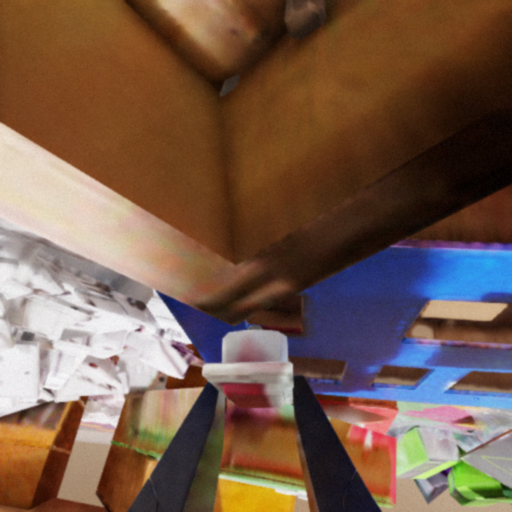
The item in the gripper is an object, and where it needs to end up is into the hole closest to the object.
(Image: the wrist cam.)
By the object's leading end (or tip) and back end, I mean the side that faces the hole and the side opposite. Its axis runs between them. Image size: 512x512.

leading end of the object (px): (256,333)
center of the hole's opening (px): (271,314)
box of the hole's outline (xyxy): [235, 291, 302, 333]
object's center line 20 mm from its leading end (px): (257,395)
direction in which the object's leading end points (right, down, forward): [-0.01, -0.88, 0.47]
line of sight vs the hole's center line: 68°
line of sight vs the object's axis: 73°
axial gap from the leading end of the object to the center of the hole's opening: 5.6 mm
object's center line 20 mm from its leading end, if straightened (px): (249,395)
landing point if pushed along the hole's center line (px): (258,317)
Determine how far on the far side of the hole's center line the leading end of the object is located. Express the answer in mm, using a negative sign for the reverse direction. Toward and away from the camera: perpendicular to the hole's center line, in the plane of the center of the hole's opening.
4.3
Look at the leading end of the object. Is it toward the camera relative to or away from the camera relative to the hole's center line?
away
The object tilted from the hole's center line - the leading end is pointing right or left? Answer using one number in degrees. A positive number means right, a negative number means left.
-7
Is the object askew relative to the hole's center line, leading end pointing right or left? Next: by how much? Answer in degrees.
left, 7°
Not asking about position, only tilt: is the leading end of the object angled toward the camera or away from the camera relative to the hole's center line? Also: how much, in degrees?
toward, 2°
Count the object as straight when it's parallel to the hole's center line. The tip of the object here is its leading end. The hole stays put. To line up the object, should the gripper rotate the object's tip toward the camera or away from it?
Rotate the tip 2° away from the camera.
